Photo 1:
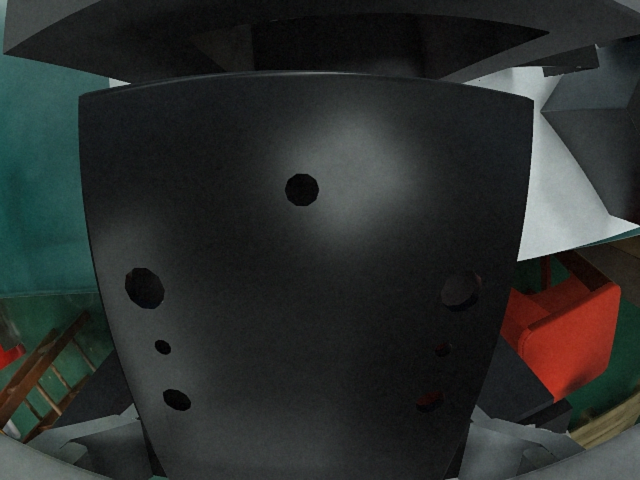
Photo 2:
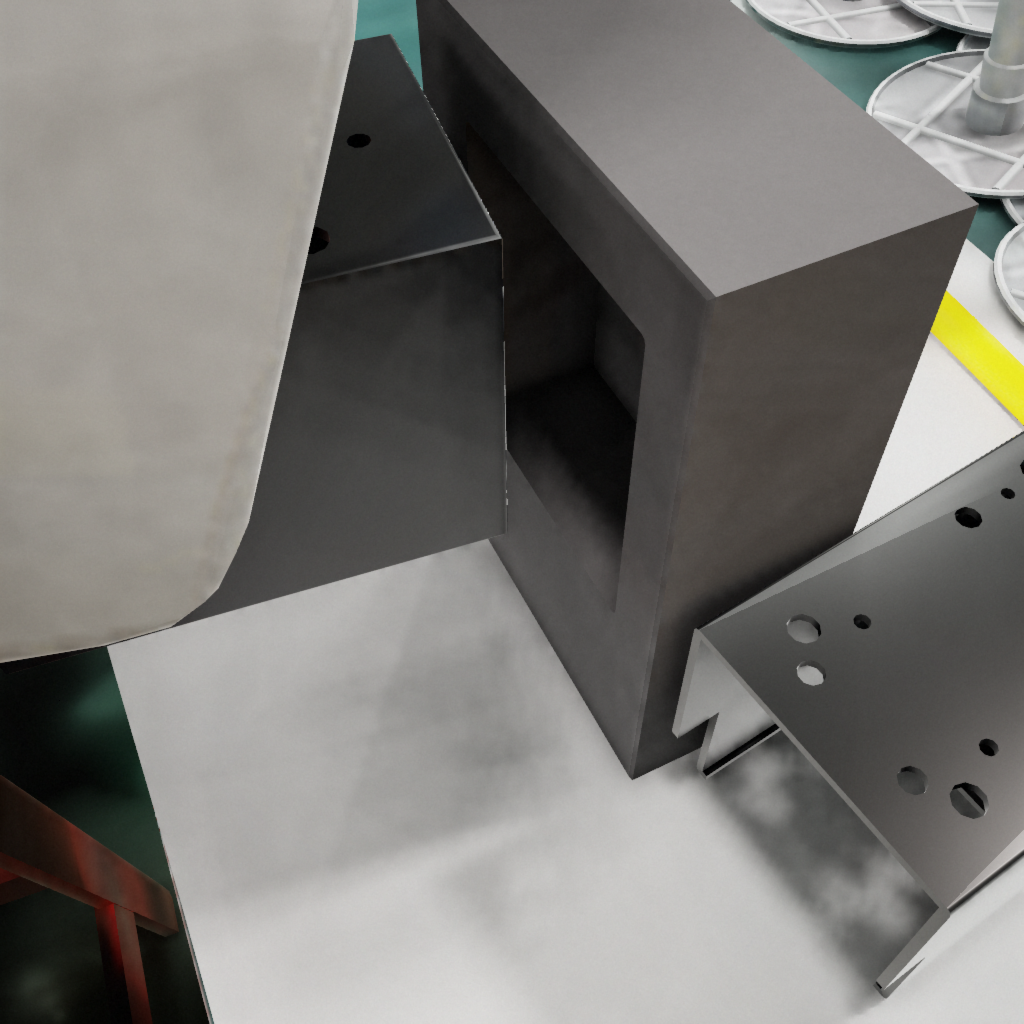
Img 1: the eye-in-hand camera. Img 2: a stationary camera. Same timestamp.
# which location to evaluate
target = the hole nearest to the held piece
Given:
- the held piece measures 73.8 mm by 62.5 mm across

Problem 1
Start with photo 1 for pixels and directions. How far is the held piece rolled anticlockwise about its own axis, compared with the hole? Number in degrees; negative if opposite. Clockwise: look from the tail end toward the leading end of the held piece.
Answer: 0
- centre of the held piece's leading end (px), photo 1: [306, 105]
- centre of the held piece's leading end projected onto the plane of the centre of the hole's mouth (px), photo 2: [510, 277]
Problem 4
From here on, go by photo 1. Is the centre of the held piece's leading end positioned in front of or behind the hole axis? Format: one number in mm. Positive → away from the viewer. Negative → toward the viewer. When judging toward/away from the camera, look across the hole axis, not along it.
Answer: -16.1
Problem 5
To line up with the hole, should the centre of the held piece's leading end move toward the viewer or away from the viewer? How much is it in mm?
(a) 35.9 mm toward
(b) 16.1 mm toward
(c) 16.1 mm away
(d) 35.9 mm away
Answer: c
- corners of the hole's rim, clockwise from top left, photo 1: [184, 37], [552, 32], [425, 85], [258, 97]
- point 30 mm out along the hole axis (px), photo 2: [403, 431]
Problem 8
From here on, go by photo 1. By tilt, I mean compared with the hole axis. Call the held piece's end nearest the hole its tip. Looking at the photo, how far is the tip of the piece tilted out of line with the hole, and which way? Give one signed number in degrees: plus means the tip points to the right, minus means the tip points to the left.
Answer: 7°
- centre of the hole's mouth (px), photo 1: [357, 65]
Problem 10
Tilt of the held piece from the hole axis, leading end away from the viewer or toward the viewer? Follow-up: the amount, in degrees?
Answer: 1° away
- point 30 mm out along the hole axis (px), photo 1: [368, 172]
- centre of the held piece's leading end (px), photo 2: [454, 295]
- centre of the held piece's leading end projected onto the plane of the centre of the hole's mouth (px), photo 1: [301, 55]
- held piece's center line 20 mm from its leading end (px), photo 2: [352, 319]
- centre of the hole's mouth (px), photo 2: [544, 380]
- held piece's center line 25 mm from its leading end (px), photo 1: [305, 214]
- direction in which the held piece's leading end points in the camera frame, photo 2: [0.94, -0.26, 0.20]
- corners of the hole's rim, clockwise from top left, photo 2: [465, 118], [645, 339], [614, 615], [479, 407]
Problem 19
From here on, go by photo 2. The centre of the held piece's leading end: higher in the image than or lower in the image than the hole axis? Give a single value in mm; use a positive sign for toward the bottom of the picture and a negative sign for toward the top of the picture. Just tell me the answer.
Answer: -21.0
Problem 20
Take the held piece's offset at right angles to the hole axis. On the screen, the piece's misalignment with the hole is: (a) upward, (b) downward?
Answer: (a) upward
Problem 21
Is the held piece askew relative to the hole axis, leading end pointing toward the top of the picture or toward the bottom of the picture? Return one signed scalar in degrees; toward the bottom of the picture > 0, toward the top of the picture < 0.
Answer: 5
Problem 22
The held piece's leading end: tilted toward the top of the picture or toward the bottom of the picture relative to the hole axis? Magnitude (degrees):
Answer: 5° down
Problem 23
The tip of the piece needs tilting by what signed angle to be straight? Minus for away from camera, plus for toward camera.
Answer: -5°
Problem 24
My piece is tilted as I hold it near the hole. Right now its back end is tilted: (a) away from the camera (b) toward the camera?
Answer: a
